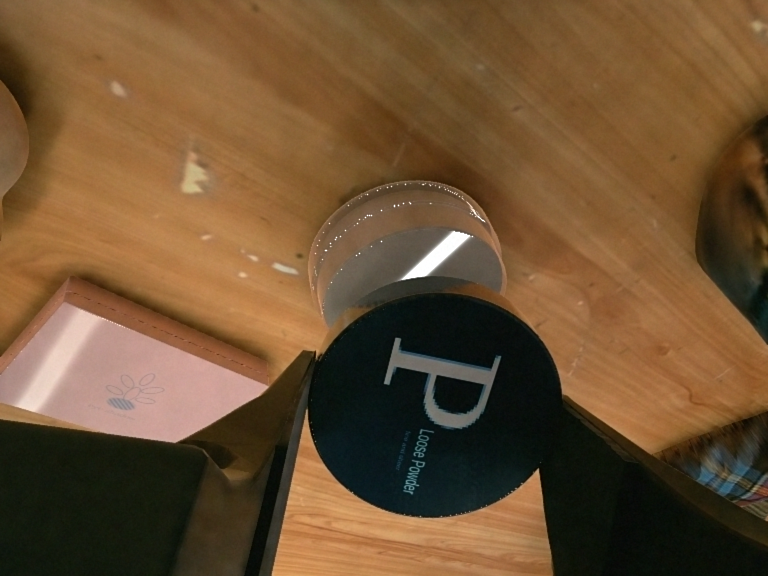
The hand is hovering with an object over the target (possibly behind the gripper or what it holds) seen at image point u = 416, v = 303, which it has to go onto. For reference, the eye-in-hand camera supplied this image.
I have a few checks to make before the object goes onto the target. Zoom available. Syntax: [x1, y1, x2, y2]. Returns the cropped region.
[220, 140, 620, 540]
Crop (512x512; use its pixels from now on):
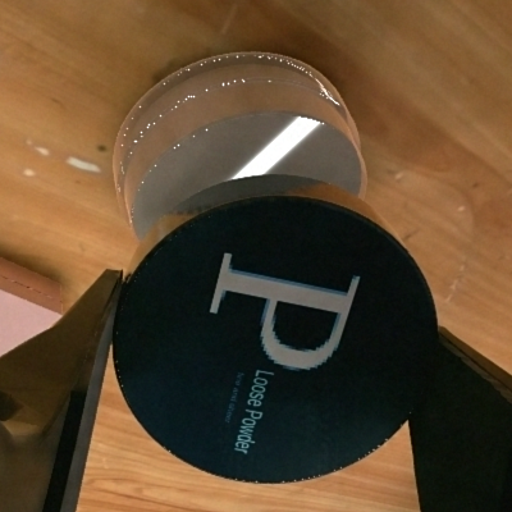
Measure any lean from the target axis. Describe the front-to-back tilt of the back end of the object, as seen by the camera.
Leaning toward the camera
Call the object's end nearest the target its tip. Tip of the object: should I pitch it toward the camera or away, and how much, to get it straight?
Toward, 27°
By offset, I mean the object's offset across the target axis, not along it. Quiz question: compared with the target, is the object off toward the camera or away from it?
Away from it
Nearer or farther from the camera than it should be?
farther
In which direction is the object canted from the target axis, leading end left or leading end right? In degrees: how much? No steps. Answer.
3° right
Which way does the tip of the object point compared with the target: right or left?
Right
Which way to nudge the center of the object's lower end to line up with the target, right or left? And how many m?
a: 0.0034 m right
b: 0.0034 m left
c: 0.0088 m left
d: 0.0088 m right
a
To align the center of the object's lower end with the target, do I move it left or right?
Right
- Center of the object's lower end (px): [269, 316]
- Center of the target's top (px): [251, 209]
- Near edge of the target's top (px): [223, 120]
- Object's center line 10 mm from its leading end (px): [273, 341]
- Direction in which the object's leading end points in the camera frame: [-0.01, -0.32, 0.95]
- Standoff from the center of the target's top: 0.0279 m
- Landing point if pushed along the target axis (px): [240, 223]
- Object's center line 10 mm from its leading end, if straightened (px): [281, 356]
